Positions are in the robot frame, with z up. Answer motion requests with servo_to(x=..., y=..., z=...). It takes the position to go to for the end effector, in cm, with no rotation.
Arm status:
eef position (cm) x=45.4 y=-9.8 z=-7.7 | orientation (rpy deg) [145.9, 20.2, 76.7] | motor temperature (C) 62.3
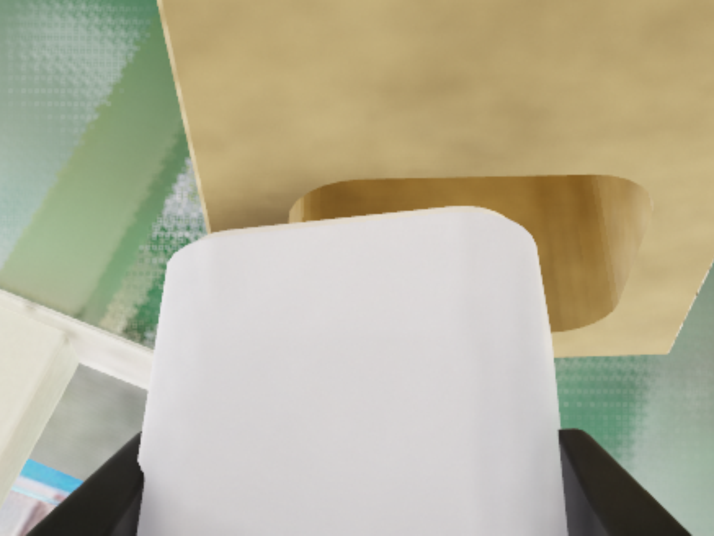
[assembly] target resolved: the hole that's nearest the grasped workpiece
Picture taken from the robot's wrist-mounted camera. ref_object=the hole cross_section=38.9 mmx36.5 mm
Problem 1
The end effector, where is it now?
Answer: x=45.4 y=-9.8 z=-7.7
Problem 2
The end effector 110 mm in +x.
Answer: servo_to(x=56.4, y=-9.8, z=-7.7)
